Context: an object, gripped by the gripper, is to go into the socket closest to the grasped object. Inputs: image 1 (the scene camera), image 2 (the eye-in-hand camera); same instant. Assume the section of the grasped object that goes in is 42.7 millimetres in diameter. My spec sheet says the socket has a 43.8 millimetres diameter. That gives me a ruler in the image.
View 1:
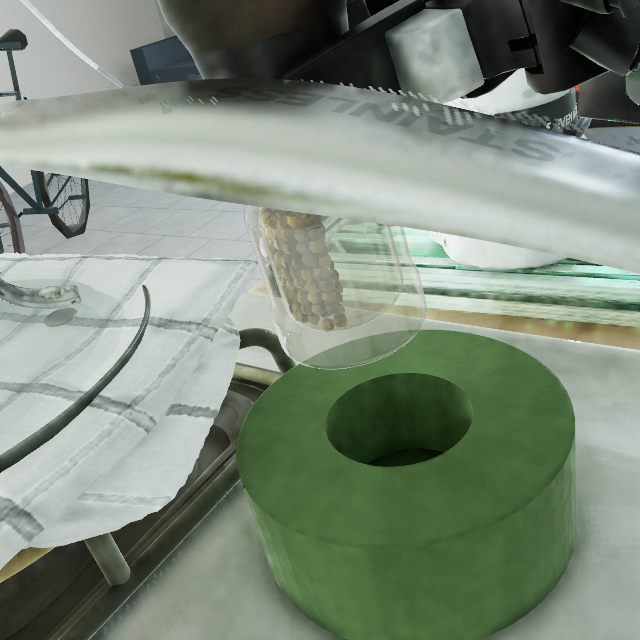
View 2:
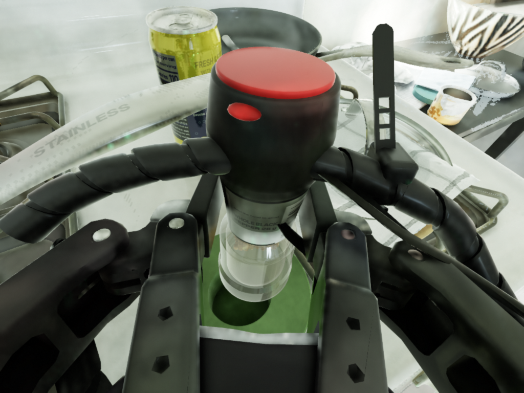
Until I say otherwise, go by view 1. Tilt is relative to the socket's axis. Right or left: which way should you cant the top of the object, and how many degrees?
Right, 4.0 degrees

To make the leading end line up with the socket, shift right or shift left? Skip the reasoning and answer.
Right

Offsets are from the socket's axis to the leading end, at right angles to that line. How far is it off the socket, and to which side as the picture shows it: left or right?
8 mm to the left

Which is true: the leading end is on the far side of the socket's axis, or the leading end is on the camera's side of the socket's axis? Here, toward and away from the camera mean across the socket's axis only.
Far side
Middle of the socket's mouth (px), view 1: [397, 415]
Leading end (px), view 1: [354, 328]
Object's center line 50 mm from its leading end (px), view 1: [306, 162]
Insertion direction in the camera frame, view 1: [0.19, 0.86, 0.48]
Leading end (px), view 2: [254, 268]
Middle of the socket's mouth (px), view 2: [240, 291]
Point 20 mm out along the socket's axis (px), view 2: [239, 280]
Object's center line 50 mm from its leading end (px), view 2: [260, 218]
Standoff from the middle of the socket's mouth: 28 mm
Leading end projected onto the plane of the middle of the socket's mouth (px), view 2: [253, 286]
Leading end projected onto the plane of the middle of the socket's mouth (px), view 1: [370, 407]
